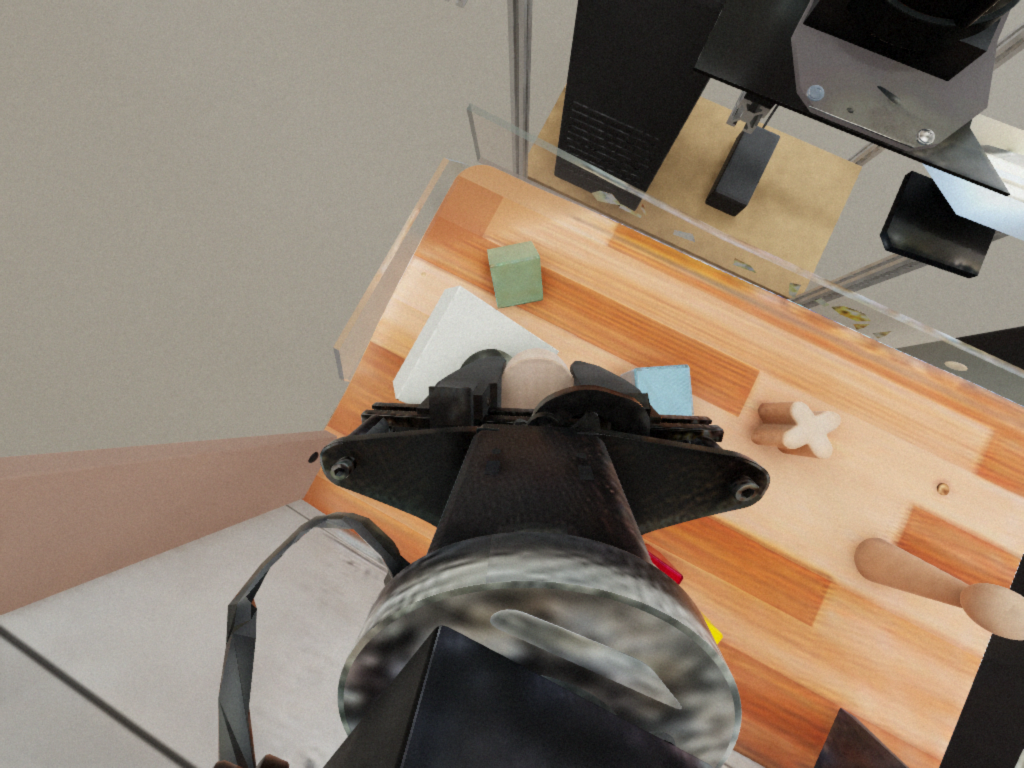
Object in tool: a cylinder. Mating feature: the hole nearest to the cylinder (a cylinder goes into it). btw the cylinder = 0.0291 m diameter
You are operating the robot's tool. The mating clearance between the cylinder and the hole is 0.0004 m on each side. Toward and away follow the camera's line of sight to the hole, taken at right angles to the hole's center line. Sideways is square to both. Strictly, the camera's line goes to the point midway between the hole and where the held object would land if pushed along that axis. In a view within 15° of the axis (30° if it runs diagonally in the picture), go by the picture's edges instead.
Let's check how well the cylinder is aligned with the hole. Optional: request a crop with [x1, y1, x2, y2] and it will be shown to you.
[370, 250, 630, 510]
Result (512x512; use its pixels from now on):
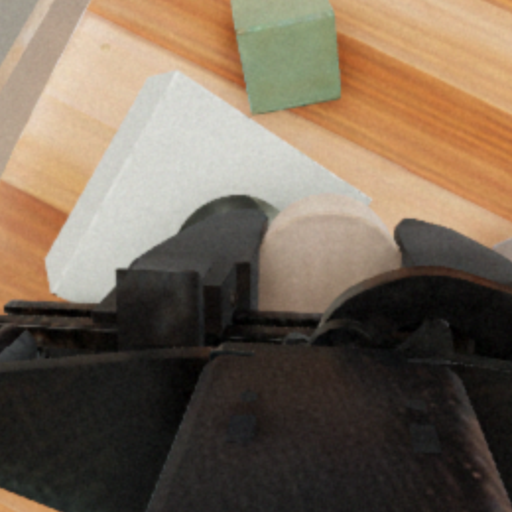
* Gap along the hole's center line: 9.1 mm
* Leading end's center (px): [326, 259]
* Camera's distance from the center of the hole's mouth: 14.8 cm
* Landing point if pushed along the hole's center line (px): [310, 251]
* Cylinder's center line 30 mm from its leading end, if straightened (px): [398, 294]

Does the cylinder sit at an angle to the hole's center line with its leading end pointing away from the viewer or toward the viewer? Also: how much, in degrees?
Away, 22°

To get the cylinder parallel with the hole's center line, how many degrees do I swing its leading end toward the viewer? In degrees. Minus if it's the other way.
22

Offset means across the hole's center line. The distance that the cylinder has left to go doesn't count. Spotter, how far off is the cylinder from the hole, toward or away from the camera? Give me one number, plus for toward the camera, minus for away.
-14.6 mm

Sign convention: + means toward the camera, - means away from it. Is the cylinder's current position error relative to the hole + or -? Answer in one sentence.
The error is -.

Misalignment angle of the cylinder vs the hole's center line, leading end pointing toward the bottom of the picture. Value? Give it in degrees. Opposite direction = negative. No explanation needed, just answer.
-12

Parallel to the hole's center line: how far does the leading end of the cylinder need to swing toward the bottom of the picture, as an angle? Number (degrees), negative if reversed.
12
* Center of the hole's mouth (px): [236, 261]
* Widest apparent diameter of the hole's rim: 134 px
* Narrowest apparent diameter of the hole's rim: 125 px
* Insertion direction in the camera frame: [-0.36, -0.21, 0.91]
